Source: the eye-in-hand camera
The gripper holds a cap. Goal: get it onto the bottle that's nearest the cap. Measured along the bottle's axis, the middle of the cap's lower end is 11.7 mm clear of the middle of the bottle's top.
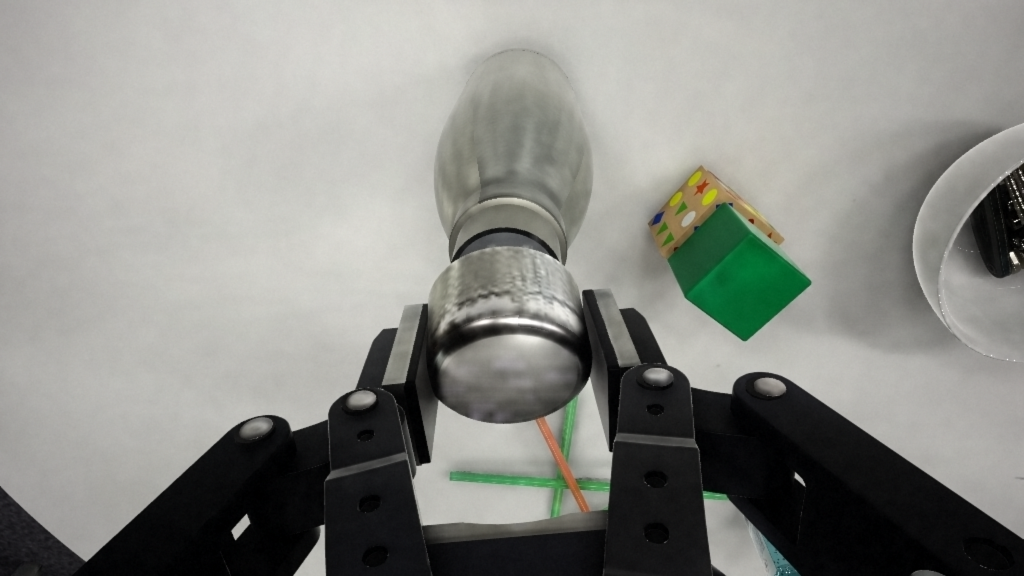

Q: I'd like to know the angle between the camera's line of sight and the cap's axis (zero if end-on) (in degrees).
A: 44°
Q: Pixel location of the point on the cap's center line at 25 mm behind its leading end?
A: [509, 376]
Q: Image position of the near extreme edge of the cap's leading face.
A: [510, 242]
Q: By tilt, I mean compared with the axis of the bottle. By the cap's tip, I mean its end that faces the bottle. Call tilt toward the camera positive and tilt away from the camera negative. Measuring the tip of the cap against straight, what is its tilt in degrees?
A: +14°
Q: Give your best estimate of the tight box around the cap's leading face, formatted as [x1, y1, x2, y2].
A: [428, 242, 577, 351]
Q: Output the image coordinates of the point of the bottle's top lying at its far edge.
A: [502, 329]
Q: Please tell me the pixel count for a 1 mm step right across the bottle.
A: 3.6
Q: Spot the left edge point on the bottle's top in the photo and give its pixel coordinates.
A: [447, 276]
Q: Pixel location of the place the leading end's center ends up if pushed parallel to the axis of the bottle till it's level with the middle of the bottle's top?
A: [505, 280]
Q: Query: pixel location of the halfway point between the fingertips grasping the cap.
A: [506, 329]
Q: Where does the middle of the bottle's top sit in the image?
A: [505, 280]
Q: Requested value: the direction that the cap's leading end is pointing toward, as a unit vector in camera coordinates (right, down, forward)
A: [-0.06, -0.67, 0.74]
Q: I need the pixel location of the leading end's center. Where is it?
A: [504, 301]
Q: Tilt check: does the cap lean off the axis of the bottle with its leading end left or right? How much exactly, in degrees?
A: left, 6°
